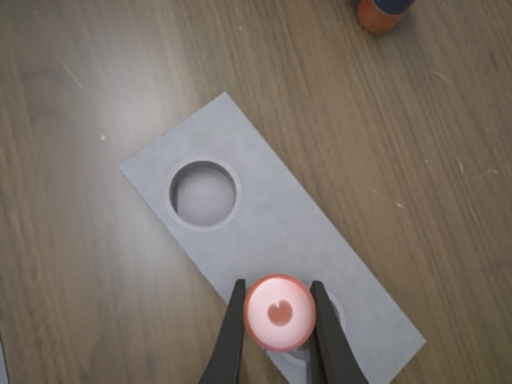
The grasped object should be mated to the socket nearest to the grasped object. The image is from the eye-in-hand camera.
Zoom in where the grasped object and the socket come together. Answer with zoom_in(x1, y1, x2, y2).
zoom_in(160, 124, 420, 384)
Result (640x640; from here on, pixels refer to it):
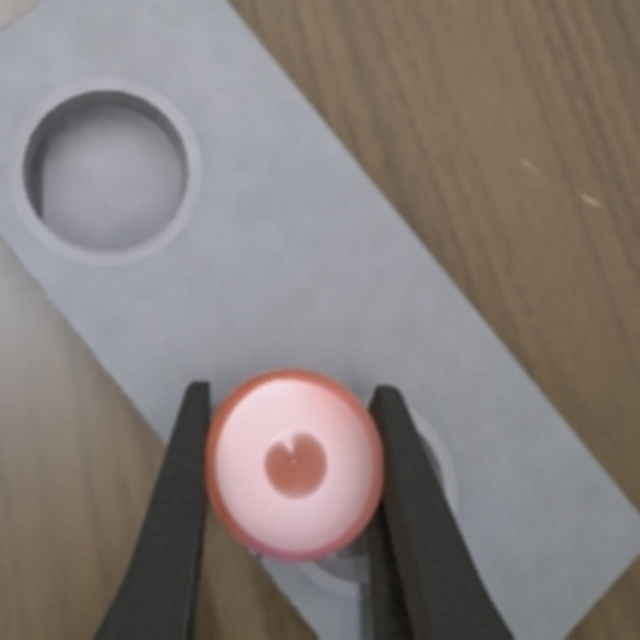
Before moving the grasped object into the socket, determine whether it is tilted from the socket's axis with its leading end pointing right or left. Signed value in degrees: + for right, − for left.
10
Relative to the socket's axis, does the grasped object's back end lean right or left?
left
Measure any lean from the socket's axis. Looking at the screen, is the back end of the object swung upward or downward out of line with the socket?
upward
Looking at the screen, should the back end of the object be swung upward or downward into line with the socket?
downward
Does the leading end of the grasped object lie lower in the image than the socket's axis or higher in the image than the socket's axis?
higher
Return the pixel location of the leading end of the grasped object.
(284, 449)
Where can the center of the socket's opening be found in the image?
(367, 495)
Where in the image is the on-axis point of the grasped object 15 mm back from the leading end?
(289, 457)
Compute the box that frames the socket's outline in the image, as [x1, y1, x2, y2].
[287, 410, 445, 583]
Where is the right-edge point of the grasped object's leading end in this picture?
(361, 448)
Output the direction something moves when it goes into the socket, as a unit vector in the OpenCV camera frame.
[-0.17, 0.15, 0.97]
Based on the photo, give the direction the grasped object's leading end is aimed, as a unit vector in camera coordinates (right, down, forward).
[0.00, 0.27, 0.96]
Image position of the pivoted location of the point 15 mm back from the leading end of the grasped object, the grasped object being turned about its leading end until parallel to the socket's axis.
(306, 469)
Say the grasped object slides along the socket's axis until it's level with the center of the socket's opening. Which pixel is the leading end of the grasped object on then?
(277, 443)
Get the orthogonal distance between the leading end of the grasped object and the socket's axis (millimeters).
19.6
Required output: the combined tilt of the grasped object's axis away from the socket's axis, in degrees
12
